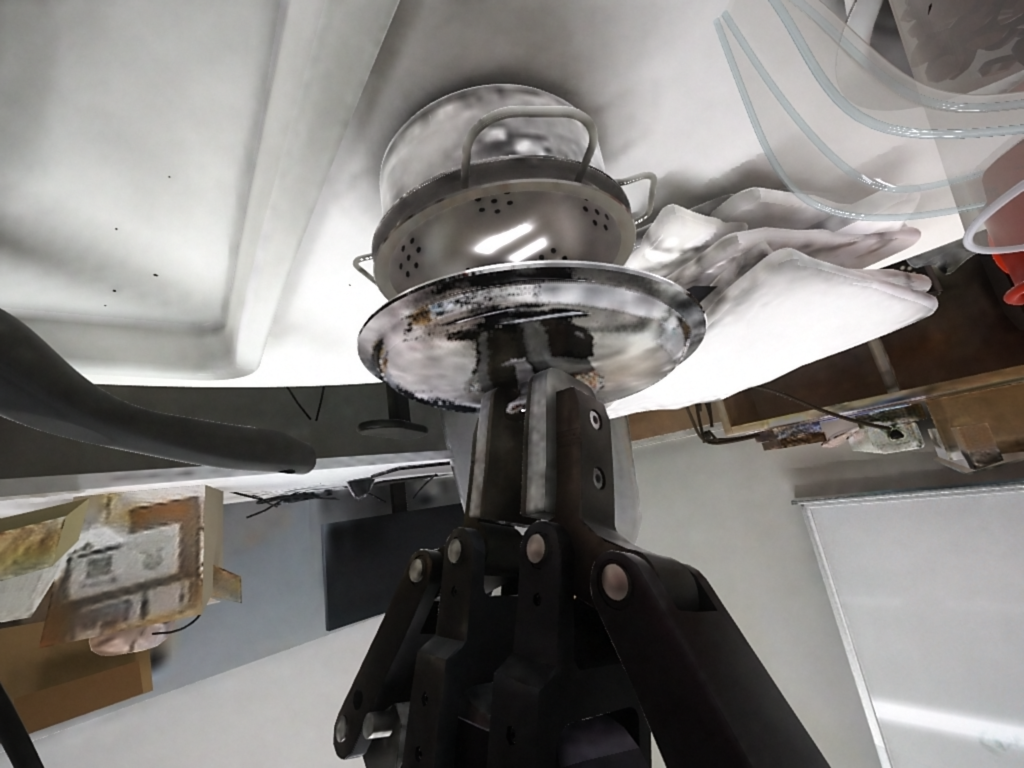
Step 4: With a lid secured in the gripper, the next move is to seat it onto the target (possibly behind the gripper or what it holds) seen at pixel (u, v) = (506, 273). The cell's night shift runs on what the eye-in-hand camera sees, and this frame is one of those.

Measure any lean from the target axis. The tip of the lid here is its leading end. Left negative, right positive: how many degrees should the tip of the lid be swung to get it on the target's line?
-6°

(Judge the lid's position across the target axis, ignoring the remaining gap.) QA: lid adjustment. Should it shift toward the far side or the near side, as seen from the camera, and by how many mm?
Far side, 29.7 mm

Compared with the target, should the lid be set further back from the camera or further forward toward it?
Further back

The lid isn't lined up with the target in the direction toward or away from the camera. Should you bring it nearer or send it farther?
Farther

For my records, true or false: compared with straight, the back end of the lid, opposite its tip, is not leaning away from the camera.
True

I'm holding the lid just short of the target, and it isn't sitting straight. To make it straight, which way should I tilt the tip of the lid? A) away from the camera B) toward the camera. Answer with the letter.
B

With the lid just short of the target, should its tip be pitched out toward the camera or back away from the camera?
Out toward the camera
